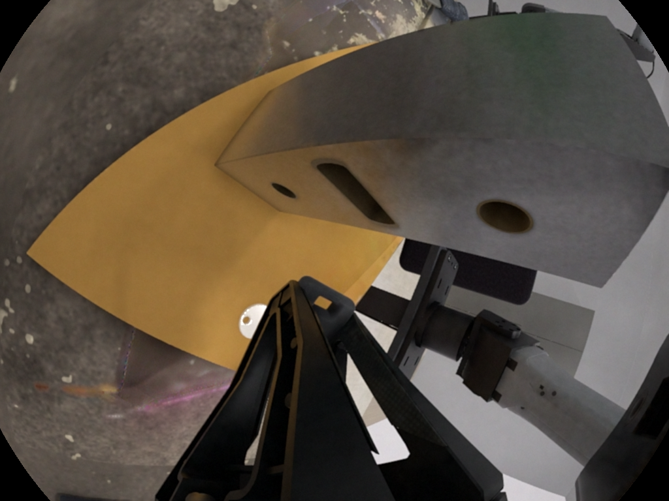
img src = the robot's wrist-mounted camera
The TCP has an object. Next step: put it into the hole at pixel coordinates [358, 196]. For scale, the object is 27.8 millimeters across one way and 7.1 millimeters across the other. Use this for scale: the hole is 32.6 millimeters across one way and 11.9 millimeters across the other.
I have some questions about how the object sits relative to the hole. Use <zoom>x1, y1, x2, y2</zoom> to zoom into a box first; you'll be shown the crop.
<zoom>200, 120, 440, 360</zoom>
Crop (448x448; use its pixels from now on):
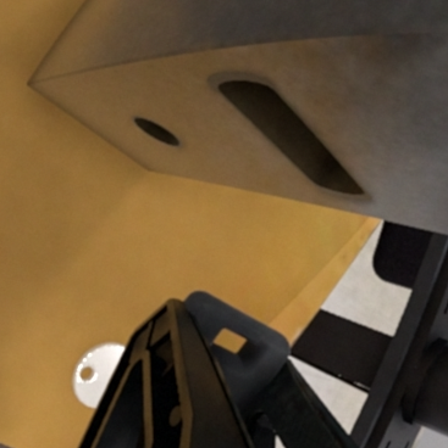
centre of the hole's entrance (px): (296, 143)
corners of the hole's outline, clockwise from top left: (208, 81), (264, 78), (370, 198), (318, 188)
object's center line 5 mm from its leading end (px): (233, 337)
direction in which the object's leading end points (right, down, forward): [0.59, -0.80, -0.09]
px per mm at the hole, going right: 6.2
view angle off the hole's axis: 68.2°
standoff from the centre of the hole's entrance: 28 mm
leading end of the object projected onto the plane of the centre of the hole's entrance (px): (312, 188)

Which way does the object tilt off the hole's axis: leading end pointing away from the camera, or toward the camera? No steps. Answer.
toward

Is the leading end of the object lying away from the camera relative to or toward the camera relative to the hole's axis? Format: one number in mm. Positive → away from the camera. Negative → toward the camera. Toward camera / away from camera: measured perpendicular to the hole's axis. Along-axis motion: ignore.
17

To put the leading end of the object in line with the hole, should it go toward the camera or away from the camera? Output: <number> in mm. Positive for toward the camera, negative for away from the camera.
17

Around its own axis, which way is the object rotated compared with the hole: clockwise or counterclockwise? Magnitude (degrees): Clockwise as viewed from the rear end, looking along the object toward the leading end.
14.1° counterclockwise

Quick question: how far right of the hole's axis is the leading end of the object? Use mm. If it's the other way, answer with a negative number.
6

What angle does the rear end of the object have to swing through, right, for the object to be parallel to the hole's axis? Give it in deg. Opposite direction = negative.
10.0

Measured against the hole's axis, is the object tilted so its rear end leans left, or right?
left
